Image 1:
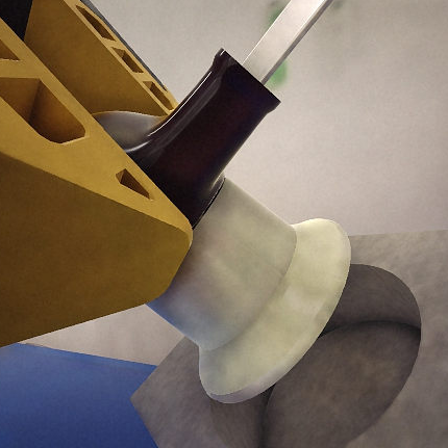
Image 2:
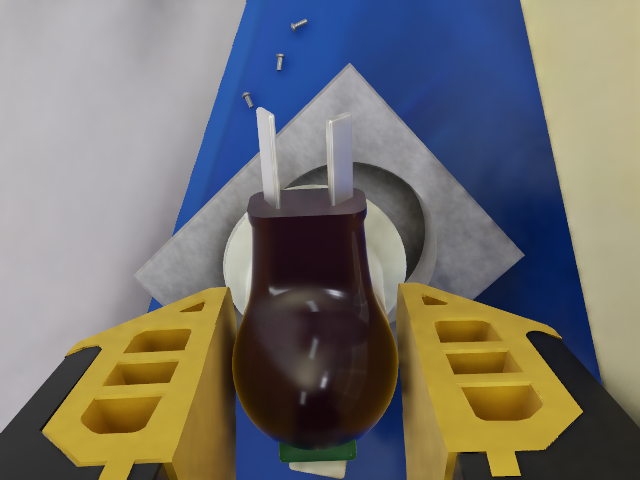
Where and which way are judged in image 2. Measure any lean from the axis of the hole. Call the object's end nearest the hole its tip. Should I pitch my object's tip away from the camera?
Yes.
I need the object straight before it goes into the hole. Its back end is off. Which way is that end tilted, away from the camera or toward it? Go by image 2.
Away from the camera.
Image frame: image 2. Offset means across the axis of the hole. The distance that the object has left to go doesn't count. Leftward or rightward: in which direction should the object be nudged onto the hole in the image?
Rightward
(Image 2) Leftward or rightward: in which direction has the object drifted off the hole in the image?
Leftward
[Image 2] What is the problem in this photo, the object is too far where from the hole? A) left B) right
A
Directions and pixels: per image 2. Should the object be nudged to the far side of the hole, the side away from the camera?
No
